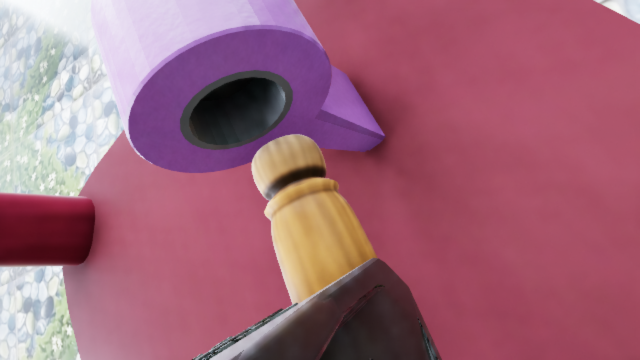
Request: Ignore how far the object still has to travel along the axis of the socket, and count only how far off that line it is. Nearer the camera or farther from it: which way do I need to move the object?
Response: Nearer the camera.

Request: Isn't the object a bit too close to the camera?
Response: No

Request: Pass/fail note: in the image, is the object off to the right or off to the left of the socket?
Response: Off to the right

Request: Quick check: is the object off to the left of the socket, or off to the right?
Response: It's off to the right.

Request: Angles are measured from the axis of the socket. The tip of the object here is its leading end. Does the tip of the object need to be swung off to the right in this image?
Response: No.
